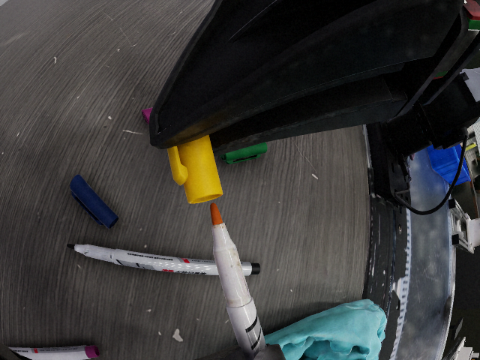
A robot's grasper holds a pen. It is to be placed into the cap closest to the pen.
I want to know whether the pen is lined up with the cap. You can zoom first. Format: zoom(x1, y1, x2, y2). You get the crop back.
zoom(120, 190, 250, 320)
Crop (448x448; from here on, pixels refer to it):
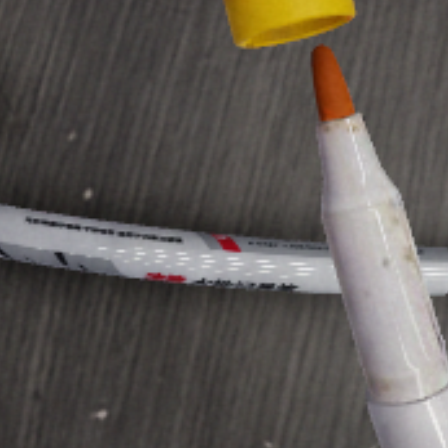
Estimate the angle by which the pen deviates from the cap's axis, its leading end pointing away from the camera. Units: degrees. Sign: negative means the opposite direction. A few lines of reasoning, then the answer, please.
If it were straight, the pen would be seen about 83° from end-on
It's seen about 88° from end-on
Its back end leans 88 - 83 = 5° further from the camera, so its leading end points nearer to the camera
Answer: -5
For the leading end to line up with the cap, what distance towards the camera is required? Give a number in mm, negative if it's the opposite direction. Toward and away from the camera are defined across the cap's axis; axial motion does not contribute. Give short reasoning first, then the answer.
Leading end at [319, 45], cap at [296, 31]
Gap along the axis ≈ 0.6 mm
Pushed straight in, it lands at [318, 39]
Its miss has a component of 12.4 px further from the camera
Scale that way ≈ 1.47 px/mm
Offset = 12.4 / 1.47 = 8.4 mm
Answer: 8.4
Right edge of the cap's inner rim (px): [347, 18]
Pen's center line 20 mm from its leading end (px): [370, 240]
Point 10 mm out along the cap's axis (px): [326, 144]
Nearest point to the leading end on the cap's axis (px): [297, 38]
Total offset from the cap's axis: 8.6 mm
